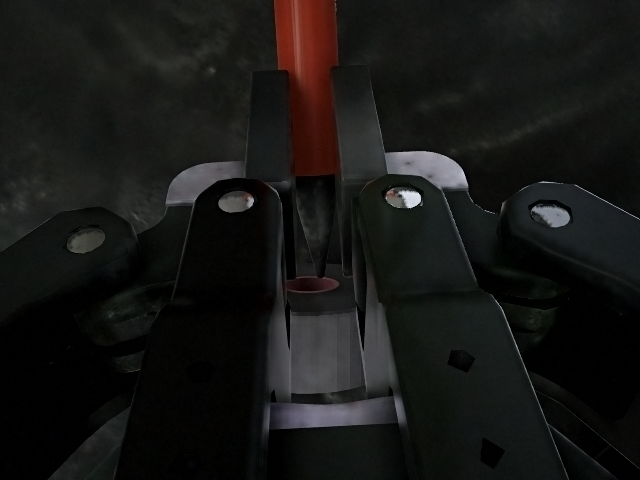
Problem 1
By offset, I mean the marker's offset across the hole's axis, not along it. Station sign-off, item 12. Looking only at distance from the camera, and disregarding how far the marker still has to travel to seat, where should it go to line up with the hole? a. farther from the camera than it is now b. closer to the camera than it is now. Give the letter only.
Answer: a

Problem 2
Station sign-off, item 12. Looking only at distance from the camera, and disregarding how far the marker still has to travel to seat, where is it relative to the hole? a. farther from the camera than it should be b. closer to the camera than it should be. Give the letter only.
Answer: b

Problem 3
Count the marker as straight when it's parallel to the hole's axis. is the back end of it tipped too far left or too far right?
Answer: left

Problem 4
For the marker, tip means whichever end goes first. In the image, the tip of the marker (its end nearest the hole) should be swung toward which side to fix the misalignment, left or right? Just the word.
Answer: left

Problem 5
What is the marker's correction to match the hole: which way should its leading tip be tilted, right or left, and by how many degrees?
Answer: Left, 3 degrees

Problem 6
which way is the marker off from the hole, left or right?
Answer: right
